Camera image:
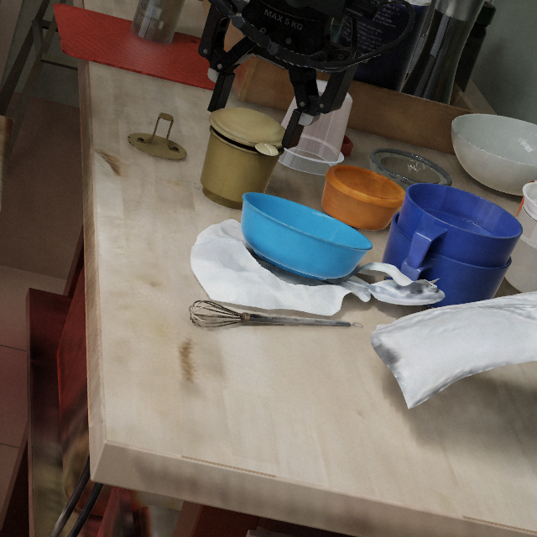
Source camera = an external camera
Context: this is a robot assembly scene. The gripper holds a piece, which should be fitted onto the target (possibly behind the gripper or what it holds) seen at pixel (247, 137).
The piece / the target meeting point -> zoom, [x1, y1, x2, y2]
[180, 70, 310, 200]
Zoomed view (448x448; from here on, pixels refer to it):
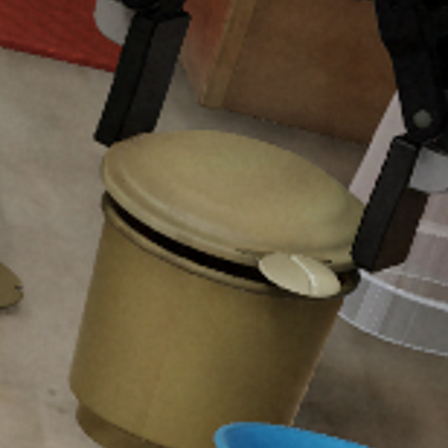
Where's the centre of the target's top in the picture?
x=231, y=233
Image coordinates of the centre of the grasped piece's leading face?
x=239, y=206
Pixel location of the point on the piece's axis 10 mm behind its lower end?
x=250, y=172
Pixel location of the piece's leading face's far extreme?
x=255, y=155
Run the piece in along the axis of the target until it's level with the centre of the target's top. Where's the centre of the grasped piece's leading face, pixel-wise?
x=233, y=226
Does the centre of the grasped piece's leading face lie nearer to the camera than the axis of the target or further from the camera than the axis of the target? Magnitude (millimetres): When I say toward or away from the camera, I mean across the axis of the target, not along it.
Hard to tell from this view: somewhere between 0.0 mm and 11.0 mm further. A closer look or another angle would help.
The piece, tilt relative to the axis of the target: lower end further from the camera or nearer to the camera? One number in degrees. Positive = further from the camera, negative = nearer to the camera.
5
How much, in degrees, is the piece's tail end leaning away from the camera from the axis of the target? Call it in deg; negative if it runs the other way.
-5
